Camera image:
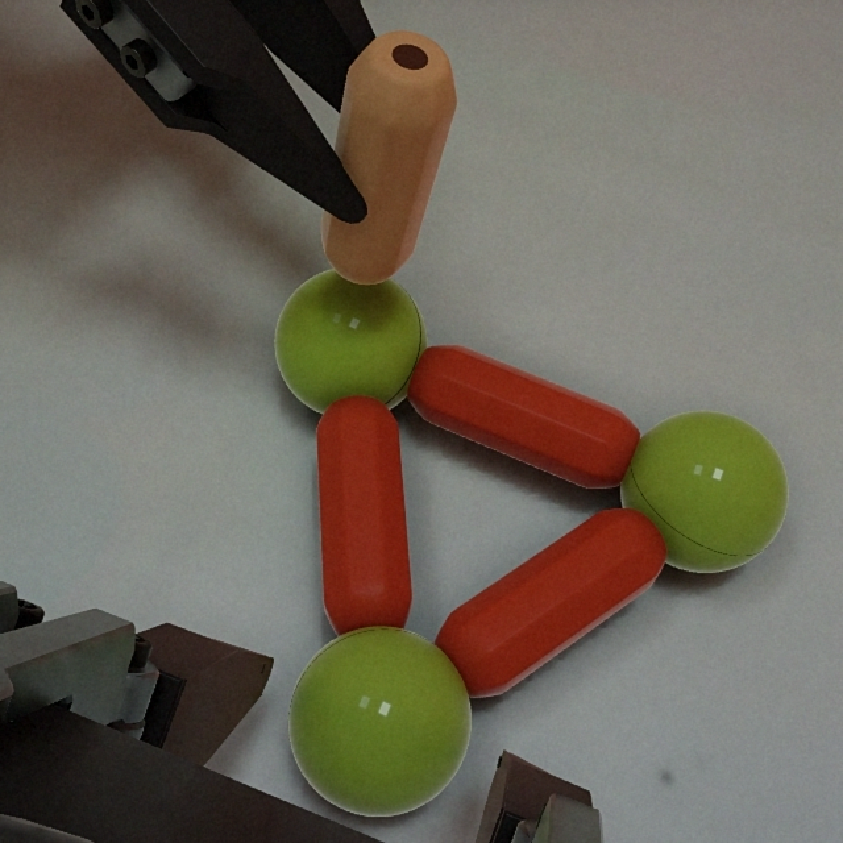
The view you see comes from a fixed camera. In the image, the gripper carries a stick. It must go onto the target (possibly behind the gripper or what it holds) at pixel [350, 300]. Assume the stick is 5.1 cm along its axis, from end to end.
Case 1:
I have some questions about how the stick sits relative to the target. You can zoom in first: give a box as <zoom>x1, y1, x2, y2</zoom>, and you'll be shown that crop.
<zoom>190, 70, 600, 480</zoom>
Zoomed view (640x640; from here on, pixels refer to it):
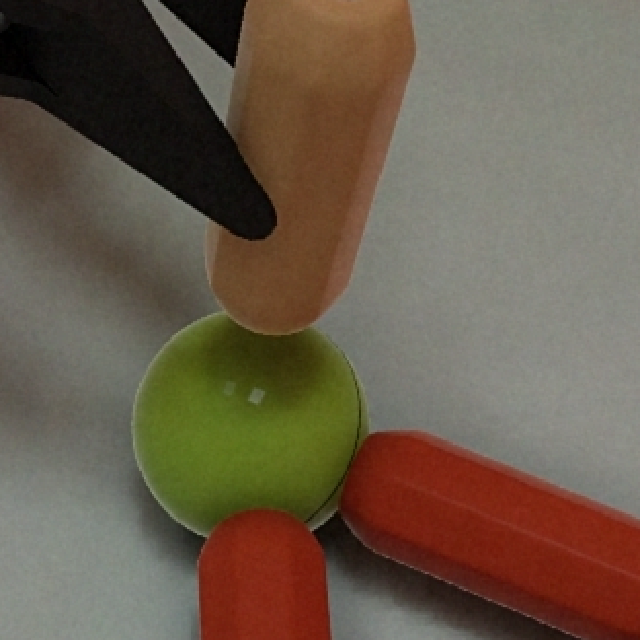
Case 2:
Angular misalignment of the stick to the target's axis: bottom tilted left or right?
left
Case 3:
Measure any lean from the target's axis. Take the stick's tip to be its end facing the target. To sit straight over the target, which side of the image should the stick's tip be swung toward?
Right
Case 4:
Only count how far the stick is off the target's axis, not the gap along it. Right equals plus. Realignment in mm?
-2.6 mm
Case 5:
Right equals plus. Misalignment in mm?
2.6 mm
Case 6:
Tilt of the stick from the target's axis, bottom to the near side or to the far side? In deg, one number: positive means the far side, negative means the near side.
-4
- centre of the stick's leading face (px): [268, 298]
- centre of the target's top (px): [249, 360]
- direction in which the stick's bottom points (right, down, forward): [-0.20, 0.52, 0.83]
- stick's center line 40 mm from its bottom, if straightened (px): [265, 71]
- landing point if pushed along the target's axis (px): [269, 359]
